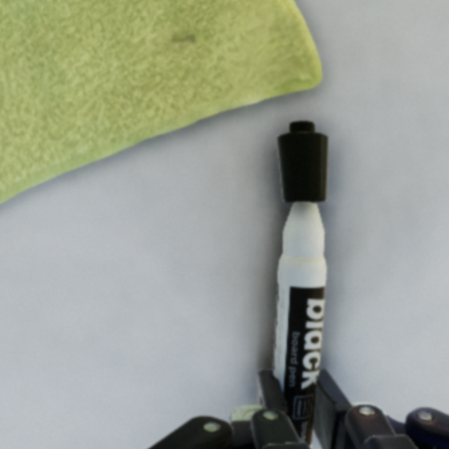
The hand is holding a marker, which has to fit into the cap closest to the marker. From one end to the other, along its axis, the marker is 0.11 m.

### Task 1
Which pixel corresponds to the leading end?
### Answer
[305, 202]
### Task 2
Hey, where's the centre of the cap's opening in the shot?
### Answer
[304, 200]
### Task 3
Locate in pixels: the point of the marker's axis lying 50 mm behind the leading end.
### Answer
[298, 340]
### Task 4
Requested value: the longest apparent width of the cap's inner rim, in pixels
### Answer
42 px
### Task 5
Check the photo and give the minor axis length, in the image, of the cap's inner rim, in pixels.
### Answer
2 px
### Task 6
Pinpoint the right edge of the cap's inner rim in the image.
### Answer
[325, 200]
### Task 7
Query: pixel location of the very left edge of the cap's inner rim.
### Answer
[283, 200]
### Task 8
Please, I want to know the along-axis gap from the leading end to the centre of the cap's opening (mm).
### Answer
0.8 mm
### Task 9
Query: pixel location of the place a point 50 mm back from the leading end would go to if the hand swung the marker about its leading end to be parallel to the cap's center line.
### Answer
[306, 340]
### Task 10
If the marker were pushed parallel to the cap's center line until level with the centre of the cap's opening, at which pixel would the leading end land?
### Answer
[305, 200]
